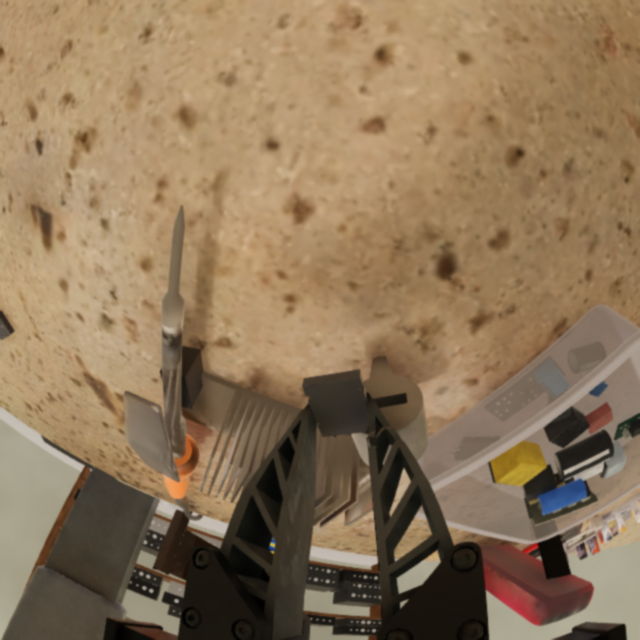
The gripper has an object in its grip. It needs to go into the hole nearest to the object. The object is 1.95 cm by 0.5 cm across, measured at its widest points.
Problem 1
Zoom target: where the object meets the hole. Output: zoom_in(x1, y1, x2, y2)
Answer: zoom_in(240, 320, 450, 530)
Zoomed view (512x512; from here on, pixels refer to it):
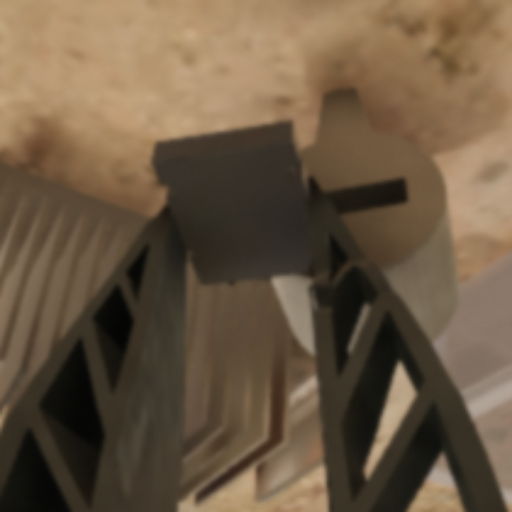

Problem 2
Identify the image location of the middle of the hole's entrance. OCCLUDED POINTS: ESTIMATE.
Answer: x=347, y=200

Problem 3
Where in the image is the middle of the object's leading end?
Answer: x=266, y=280

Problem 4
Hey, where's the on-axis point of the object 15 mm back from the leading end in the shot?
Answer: x=244, y=212

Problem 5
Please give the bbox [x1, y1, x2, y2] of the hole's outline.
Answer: [288, 177, 408, 222]

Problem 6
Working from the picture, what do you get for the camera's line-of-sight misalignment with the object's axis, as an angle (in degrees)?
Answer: 44

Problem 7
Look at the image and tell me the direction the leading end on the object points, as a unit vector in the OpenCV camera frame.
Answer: [0.26, 0.86, 0.43]

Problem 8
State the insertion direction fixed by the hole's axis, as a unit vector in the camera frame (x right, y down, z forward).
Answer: [0.30, 0.81, 0.50]

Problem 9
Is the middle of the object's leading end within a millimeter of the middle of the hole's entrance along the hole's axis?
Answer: yes

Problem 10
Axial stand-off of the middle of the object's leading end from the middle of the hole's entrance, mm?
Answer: 0.5 mm

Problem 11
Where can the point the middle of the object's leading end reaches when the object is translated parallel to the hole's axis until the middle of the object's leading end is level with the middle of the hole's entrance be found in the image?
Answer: x=267, y=282

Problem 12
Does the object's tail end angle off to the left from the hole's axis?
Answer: no

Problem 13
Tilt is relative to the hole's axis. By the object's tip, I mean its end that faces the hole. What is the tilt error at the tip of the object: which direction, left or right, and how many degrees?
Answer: Left, 3°

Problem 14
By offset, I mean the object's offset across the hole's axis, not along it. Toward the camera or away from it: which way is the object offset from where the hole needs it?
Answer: Toward

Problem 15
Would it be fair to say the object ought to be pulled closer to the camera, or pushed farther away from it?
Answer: pushed

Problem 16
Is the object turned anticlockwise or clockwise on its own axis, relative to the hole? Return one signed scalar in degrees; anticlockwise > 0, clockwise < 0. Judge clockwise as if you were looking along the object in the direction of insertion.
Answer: 1

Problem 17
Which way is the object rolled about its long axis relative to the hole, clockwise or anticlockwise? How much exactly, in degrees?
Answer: 1° anticlockwise
